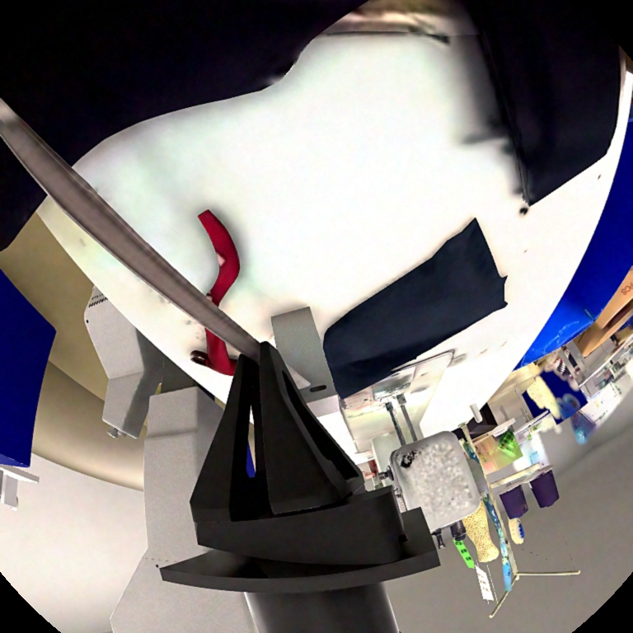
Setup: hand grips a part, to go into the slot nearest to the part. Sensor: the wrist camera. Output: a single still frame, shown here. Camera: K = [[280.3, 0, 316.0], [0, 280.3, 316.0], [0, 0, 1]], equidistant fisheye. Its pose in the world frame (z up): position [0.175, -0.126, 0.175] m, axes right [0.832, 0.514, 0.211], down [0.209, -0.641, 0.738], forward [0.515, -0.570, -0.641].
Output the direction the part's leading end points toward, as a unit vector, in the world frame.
[0.76, -0.63, -0.16]
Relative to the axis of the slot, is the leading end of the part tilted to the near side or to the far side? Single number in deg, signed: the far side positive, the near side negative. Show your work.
Leading end at (303, 386)
50 mm back along its center line: (275, 366)
If it were straight, that would be at (289, 349)
The difference has a component of 10.4 px to the near side
At about 1.48 px/mm, that's 10.4 / 1.48 = 7.0 mm
Its back end leans asin(7.0 / 50) = 8° that way, so its leading end points to the far side
Answer: 8
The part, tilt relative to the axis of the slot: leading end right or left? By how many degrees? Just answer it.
Right, 12°
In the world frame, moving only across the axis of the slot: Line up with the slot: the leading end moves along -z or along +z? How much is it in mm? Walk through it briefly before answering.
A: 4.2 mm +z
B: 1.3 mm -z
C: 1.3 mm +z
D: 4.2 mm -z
Move right ≈ 9.3 mm, along [0.77, 0.63, -0.09]
Move to the far side ≈ 0.5 mm, along [-0.07, -0.06, -1.00]
z: 9.3 × -0.09 + 0.5 × -1.0 = -1.3 mm
Answer: B
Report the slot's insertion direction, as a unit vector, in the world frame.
[0.63, -0.78, 0.00]
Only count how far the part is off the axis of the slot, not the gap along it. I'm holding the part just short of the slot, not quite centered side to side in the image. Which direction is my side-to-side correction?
Rightward.
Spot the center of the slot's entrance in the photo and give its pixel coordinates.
(318, 388)
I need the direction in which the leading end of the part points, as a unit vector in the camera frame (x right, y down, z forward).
[0.28, 0.45, 0.85]
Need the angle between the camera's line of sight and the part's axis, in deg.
23°
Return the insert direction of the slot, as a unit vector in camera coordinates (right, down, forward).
[0.13, 0.63, 0.77]
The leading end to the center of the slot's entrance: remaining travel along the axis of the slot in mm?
12.0 mm
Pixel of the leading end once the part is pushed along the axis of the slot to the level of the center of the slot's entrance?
(306, 393)
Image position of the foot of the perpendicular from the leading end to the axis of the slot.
(316, 381)
